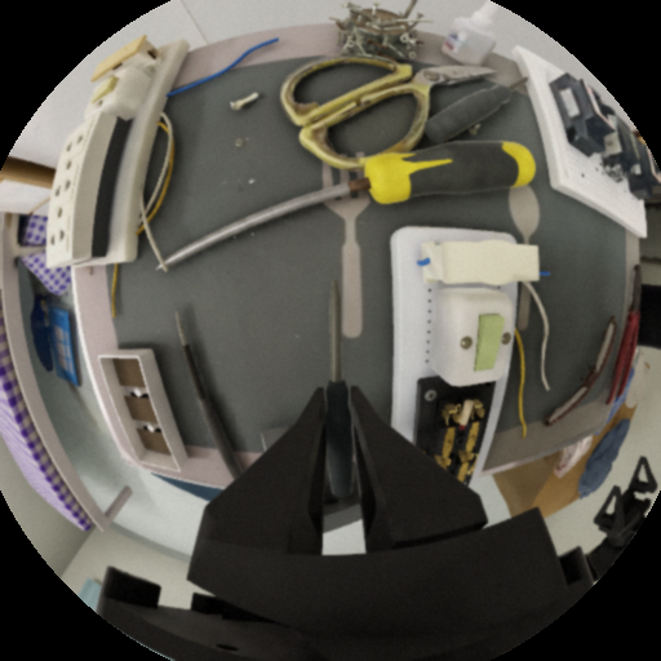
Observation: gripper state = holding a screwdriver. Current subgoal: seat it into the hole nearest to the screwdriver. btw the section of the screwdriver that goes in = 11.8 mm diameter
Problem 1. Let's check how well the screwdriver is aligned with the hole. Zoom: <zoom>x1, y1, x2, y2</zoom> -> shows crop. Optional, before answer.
<zoom>280, 420, 410, 550</zoom>
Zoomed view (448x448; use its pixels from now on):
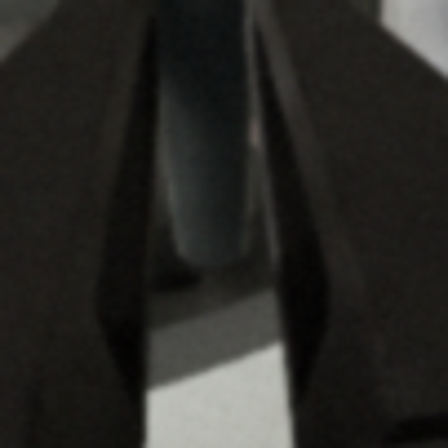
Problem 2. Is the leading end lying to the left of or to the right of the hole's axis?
right
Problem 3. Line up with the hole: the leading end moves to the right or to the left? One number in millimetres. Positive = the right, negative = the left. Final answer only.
-7.0
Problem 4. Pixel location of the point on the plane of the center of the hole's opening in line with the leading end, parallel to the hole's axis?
(213,256)
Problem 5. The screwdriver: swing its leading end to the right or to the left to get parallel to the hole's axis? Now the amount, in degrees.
0°
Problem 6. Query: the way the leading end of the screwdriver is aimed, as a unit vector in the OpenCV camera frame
[0.05, 0.99, 0.10]
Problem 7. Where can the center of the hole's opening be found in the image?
(167,258)
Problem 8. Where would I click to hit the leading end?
(212,253)
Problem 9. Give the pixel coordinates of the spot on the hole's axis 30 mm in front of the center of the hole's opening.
(156,123)
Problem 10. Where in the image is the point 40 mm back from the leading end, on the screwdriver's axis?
(205,36)
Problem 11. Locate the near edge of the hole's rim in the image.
(168,292)
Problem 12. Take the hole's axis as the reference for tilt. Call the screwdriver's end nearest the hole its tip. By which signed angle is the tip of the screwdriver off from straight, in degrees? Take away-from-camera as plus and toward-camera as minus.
-9°
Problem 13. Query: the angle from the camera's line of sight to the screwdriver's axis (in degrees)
47°
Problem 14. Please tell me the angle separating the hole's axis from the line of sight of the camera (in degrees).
39°
